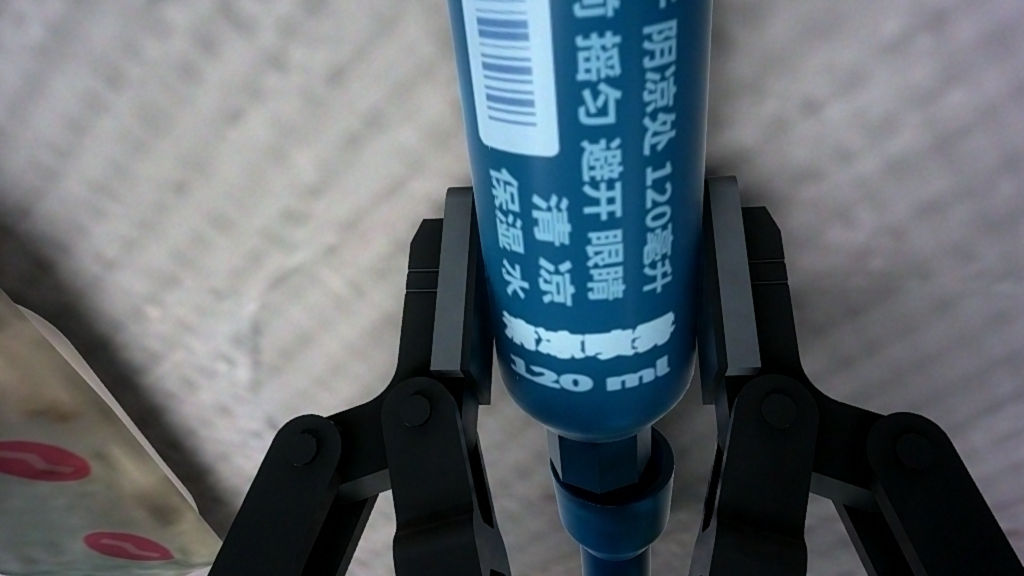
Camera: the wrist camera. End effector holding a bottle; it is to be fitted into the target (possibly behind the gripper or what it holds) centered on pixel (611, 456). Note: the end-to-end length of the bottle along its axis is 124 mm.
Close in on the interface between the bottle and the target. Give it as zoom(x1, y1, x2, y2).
zoom(290, 46, 820, 576)
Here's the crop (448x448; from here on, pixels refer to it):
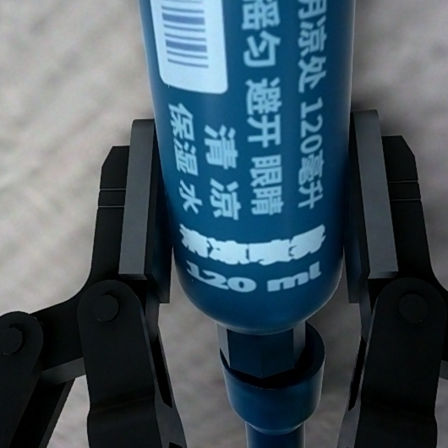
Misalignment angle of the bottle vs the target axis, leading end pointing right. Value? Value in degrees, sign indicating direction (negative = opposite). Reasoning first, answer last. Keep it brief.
Leading end at (261, 345)
50 mm back along its center line: (253, 183)
If it were straight, that would be at (252, 183)
The difference has a component of 1.7 px right
At about 4.6 px/mm, that's 1.7 / 4.6 = 0.4 mm
Its tail end leans asin(0.4 / 50) = 0° that way
Answer: 0
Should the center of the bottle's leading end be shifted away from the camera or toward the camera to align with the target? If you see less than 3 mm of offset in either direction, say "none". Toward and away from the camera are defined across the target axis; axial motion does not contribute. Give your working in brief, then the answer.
Leading end at (261, 345), target at (271, 347)
Gap along the axis ≈ 3.0 mm
Pushed straight in, it lands at (262, 353)
Its miss has a component of 6.1 px toward the camera
Scale that way ≈ 2.81 px/mm
Offset = 6.1 / 2.81 = 2.2 mm
Answer: none
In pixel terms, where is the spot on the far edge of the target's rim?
(269, 315)
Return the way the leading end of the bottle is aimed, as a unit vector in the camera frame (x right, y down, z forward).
[0.10, 0.83, 0.54]
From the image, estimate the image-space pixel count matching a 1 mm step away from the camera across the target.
2.8
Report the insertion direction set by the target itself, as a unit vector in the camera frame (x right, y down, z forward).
[0.11, 0.83, 0.54]
